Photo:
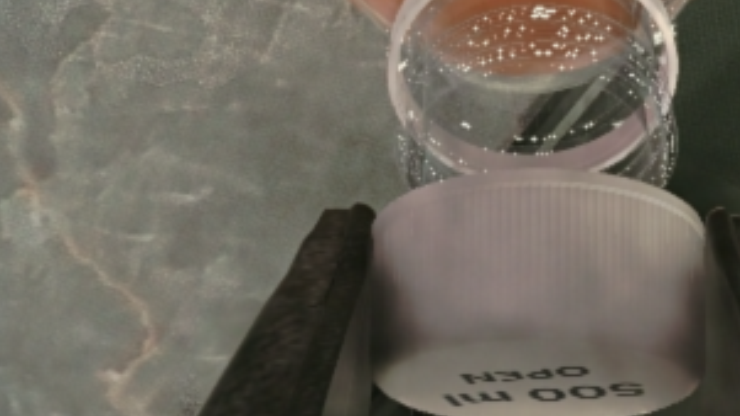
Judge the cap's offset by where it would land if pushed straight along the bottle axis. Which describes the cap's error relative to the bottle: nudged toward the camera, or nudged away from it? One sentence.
It's nudged away from the camera.

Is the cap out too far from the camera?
Yes

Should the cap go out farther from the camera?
No

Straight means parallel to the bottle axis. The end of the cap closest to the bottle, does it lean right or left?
It leans right.

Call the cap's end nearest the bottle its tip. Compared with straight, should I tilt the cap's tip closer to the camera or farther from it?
Farther from the camera.

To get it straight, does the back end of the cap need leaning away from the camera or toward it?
Toward the camera

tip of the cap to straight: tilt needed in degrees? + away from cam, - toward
+22°
